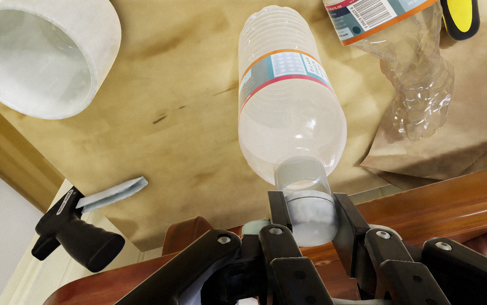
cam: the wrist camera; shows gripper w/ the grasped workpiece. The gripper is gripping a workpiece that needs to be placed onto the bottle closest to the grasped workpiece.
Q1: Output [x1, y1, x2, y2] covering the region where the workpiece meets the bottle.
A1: [240, 150, 350, 260]
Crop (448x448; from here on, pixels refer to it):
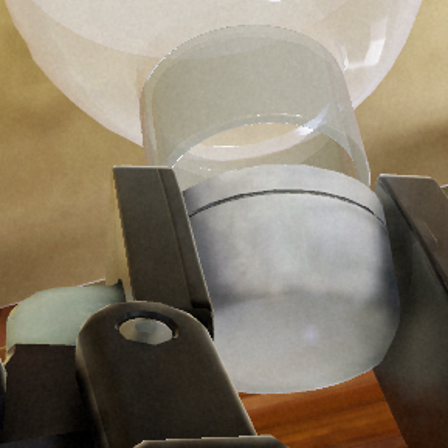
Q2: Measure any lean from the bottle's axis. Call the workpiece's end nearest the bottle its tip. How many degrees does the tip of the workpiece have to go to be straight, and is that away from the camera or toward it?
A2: 9°, away from the camera
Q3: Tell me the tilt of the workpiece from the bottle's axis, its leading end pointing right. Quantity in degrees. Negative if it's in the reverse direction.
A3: 3
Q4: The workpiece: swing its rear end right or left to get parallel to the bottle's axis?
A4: Right
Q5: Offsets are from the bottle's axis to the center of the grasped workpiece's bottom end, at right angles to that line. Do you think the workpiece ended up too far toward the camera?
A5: No
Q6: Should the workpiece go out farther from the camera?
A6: No
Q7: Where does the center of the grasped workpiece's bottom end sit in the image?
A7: x=267, y=226
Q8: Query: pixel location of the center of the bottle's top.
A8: x=260, y=193
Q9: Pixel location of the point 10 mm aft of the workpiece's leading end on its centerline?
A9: x=278, y=303
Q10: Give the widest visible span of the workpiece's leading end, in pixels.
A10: 231
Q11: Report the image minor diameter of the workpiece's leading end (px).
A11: 119
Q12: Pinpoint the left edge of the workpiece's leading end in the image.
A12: x=154, y=240
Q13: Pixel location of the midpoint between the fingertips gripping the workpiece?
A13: x=265, y=240
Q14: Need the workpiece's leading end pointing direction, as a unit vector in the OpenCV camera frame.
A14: [0.00, -0.76, 0.65]
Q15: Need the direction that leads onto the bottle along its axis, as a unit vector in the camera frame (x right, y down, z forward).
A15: [-0.01, -0.64, 0.77]
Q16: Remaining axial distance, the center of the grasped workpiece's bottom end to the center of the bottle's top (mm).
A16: 4 mm
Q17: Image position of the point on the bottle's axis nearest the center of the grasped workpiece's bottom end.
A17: x=265, y=221
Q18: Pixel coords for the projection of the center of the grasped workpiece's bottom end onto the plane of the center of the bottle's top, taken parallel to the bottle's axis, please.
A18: x=262, y=199
